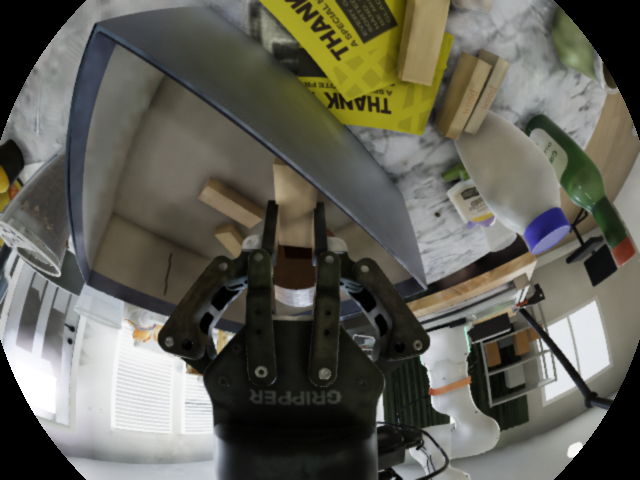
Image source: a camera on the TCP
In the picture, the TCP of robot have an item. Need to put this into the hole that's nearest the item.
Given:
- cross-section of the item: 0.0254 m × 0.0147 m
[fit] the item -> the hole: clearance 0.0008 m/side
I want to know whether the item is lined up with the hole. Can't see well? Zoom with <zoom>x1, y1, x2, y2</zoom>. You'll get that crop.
<zoom>250, 140, 380, 270</zoom>
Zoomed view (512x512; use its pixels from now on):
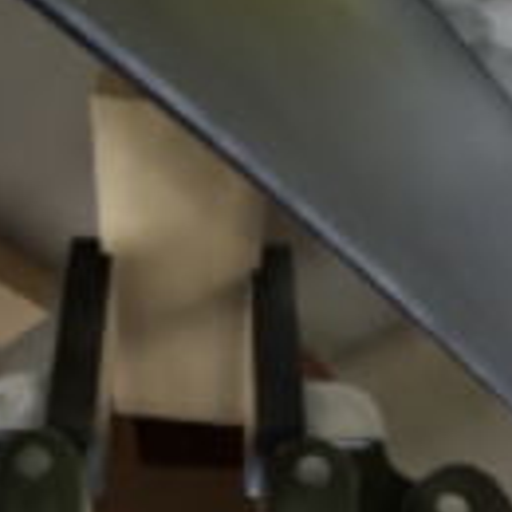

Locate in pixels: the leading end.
[182, 390]

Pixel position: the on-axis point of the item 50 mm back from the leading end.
[185, 208]

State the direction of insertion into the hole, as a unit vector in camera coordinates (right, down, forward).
[-0.02, 0.56, 0.83]

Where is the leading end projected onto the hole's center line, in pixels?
[183, 404]

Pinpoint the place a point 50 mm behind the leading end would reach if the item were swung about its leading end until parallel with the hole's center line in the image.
[163, 212]

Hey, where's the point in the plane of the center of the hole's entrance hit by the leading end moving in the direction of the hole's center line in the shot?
[185, 421]

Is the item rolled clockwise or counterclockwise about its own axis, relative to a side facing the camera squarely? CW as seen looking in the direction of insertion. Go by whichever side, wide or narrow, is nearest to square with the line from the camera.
Clockwise

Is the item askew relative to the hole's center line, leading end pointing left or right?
Left

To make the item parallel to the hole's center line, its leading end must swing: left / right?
Right

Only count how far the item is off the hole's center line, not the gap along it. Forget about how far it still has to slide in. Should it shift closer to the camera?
Yes

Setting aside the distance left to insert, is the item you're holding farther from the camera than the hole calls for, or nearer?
Farther

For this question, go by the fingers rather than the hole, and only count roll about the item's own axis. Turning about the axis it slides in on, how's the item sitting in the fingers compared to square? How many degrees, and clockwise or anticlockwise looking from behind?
5.2 degrees clockwise

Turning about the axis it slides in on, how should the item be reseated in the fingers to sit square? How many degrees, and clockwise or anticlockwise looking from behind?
5.2 degrees anticlockwise

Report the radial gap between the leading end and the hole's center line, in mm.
3.2 mm
